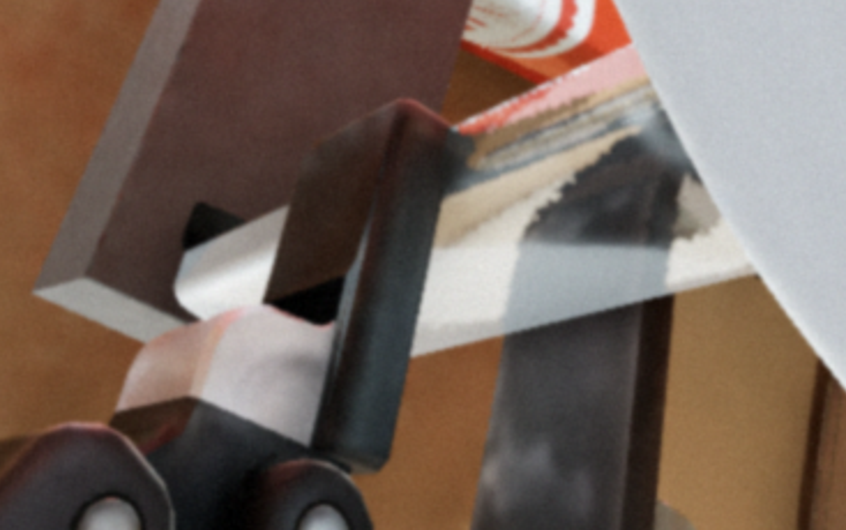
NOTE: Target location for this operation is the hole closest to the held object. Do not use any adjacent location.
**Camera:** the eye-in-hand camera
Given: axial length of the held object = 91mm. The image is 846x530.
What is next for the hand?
Tilt the held object's rear end 5 degrees toward the bottom of the picture and 4 degrees to the near side, pivoting on its leading end. Shift the held object 7.4 mm toward the top of the picture and 10.3 mm to the far side. Then slide it straight in.
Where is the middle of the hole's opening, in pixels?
x=268, y=266
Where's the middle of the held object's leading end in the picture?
x=265, y=316
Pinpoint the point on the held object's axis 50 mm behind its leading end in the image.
x=495, y=238
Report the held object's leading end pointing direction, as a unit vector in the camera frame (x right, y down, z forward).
[-0.58, 0.34, 0.74]
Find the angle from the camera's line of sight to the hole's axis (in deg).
30 degrees
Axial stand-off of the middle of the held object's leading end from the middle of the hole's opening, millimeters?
14.5 mm
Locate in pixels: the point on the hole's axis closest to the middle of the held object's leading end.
x=314, y=256
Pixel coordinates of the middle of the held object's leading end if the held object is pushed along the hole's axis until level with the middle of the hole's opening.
x=220, y=323
